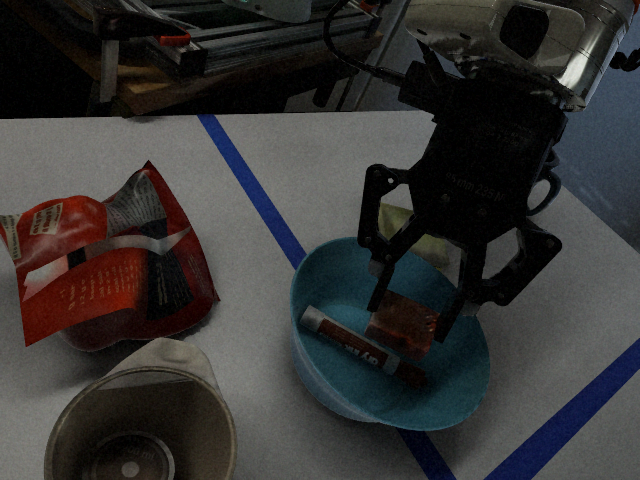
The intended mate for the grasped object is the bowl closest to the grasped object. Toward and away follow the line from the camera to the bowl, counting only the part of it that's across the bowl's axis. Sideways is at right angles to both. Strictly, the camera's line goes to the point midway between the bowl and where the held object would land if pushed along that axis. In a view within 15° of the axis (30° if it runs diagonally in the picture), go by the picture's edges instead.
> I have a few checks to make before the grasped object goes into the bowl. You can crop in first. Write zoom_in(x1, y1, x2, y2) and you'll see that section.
zoom_in(240, 90, 630, 480)
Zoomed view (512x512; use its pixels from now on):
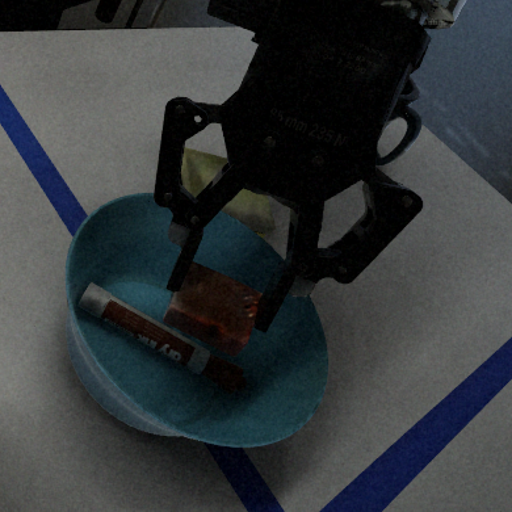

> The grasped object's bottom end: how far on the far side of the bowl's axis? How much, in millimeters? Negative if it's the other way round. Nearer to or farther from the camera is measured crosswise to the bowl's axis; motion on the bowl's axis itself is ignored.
-12.0

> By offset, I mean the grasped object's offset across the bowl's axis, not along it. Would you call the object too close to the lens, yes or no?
Yes

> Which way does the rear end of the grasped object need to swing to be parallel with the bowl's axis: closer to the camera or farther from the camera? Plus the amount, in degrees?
closer, 1°

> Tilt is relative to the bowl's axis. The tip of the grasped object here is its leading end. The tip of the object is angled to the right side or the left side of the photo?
It is angled to the right side.

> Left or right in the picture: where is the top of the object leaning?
Left

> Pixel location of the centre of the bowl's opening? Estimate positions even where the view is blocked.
[201, 299]

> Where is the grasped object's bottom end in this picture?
[209, 315]

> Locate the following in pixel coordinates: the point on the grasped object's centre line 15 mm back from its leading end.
[219, 299]

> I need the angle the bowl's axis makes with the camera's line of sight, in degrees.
45°

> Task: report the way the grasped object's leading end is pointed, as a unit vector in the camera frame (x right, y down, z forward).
[-0.29, 0.73, 0.62]

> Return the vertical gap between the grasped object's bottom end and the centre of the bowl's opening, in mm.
6.3 mm

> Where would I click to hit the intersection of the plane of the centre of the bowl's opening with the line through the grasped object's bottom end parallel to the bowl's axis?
[204, 320]

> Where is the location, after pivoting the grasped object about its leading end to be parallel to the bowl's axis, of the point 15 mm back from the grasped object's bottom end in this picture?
[221, 301]

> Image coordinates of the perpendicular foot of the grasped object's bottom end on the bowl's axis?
[206, 294]
